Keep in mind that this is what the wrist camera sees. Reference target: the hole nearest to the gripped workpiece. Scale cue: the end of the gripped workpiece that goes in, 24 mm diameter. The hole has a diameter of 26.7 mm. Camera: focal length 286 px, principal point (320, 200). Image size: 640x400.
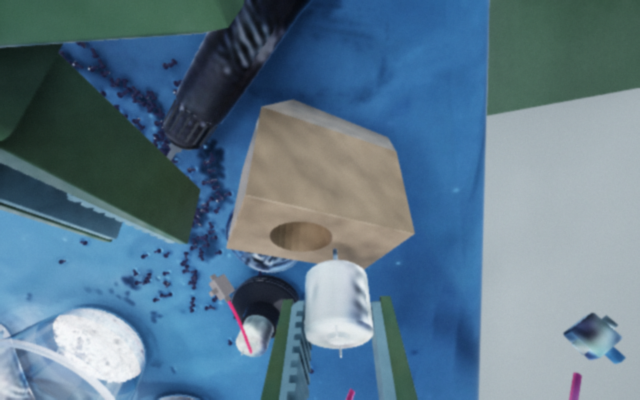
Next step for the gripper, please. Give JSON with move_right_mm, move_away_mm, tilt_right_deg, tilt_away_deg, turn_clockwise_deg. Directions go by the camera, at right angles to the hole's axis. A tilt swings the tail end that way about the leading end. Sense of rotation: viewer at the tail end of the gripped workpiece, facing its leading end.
{"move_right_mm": -14.4, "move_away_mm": -3.5, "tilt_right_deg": 1, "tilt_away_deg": 11, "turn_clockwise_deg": 0}
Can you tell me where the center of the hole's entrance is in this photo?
(301, 237)
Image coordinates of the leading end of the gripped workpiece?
(335, 249)
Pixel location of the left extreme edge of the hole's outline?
(269, 237)
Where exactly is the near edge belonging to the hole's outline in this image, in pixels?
(299, 221)
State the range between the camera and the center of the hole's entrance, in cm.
12.3 cm
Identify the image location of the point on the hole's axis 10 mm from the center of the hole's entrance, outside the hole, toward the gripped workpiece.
(300, 259)
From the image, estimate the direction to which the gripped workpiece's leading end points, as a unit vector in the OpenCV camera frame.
[0.01, -0.69, 0.73]
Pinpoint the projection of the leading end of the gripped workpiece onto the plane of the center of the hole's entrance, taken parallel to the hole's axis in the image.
(334, 241)
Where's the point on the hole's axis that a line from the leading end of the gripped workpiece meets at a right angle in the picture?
(300, 246)
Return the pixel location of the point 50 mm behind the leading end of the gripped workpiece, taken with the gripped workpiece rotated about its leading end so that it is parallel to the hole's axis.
(340, 389)
